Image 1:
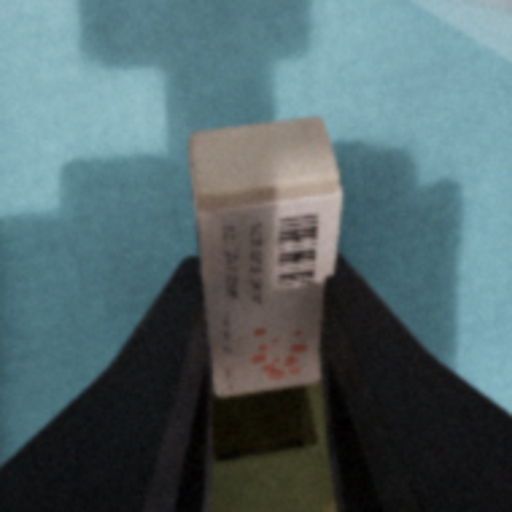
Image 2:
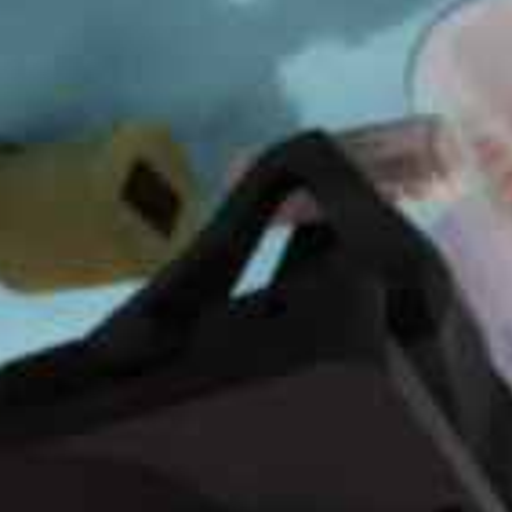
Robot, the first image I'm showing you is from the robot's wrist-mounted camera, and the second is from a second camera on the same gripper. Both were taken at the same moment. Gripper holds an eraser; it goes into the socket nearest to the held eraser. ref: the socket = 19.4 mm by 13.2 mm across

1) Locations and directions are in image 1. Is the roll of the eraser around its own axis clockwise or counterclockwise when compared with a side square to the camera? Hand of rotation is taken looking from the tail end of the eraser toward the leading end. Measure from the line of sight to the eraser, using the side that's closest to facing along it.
Counterclockwise
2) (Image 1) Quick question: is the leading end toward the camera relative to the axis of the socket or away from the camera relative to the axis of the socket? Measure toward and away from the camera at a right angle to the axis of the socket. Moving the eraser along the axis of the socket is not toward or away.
Toward
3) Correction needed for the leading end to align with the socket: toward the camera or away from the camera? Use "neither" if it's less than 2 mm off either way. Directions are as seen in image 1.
Away
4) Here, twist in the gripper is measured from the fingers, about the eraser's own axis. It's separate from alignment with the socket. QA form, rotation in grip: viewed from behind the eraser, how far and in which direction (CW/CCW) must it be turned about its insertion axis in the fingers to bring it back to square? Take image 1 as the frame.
7° CW
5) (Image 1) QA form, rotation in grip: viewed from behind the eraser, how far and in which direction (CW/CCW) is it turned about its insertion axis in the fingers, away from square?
7° CCW
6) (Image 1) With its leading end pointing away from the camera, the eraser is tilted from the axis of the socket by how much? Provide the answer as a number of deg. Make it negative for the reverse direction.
0
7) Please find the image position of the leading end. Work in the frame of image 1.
(264, 363)
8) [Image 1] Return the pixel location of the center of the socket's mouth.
(258, 417)
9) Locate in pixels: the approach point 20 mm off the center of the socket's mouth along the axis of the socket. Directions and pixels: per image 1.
(254, 367)
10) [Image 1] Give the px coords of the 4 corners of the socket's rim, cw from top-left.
(201, 392), (304, 374), (319, 443), (210, 463)
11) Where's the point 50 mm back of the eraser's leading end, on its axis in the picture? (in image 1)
(262, 157)
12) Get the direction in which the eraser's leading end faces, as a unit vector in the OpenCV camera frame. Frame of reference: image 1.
[0.01, 0.66, 0.75]
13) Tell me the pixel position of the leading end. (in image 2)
(241, 193)
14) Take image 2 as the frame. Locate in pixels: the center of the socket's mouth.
(153, 198)
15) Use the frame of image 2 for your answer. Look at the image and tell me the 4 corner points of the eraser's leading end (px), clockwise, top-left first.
(228, 155), (264, 197), (254, 230), (217, 188)
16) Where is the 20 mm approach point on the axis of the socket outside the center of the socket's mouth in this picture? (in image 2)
(218, 184)
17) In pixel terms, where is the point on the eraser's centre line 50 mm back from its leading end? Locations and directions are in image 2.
(449, 155)
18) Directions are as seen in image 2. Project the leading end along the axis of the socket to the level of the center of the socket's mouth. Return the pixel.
(152, 211)
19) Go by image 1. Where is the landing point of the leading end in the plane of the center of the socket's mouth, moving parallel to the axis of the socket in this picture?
(267, 432)
